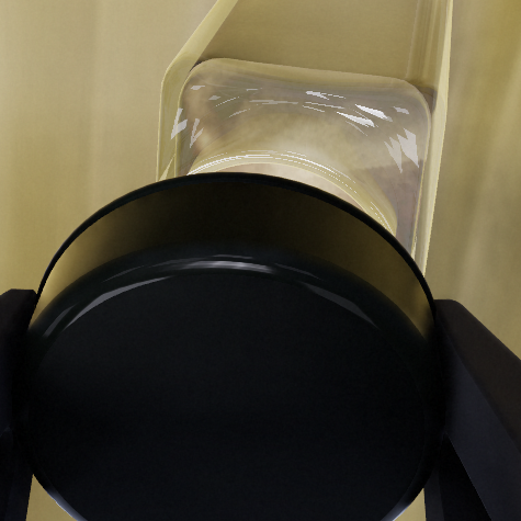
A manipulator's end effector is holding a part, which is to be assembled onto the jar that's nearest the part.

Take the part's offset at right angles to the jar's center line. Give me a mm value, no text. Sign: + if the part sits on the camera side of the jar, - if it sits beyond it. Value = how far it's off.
6.7

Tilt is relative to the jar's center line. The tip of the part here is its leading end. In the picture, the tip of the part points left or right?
left

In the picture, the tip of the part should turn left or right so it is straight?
right

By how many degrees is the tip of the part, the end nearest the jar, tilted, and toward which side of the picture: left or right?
8° to the left
